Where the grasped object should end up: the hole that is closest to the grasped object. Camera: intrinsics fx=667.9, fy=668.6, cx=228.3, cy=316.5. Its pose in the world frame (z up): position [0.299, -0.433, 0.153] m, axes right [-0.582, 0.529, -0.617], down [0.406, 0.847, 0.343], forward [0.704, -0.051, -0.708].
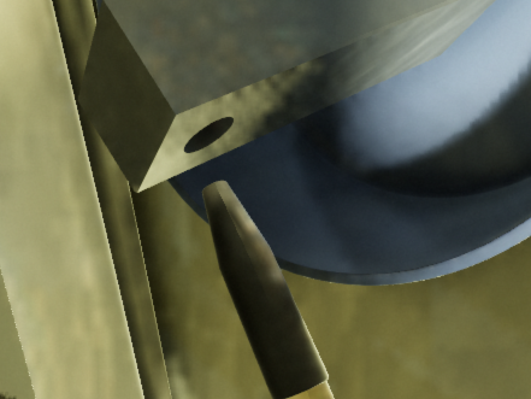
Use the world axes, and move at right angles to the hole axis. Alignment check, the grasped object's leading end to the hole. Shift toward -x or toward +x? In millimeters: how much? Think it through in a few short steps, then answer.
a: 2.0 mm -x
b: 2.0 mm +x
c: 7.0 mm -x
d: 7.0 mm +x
Move to the right ≈ 3.5 mm, along [-0.78, 0.00, -0.63]
Move further from the camera ≈ 1.1 mm, along [0.63, 0.00, -0.78]
x: 3.5 × -0.78 + 1.1 × 0.63 = -2.0 mm
Answer: a
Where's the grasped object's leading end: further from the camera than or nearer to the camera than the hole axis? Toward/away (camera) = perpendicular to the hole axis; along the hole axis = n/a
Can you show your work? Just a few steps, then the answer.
Leading end at (213, 185), hole at (208, 135)
Gap along the axis ≈ 7.2 mm
Pushed straight in, it lands at (188, 146)
Its miss has a component of 2.2 px nearer to the camera
Scale that way ≈ 1.92 px/mm
Offset = 2.2 / 1.92 = 1.1 mm
Answer: nearer
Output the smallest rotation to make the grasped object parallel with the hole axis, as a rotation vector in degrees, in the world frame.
[-7, 0, 6]
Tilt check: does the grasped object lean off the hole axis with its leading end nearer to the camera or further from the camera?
further
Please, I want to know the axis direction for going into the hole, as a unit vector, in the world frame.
[0.00, -1.00, 0.00]
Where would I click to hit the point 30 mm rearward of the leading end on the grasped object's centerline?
(291, 366)
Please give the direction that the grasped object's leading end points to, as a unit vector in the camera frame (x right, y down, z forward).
[-0.39, -0.92, 0.07]
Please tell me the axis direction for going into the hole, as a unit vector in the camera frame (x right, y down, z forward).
[-0.53, -0.85, 0.05]
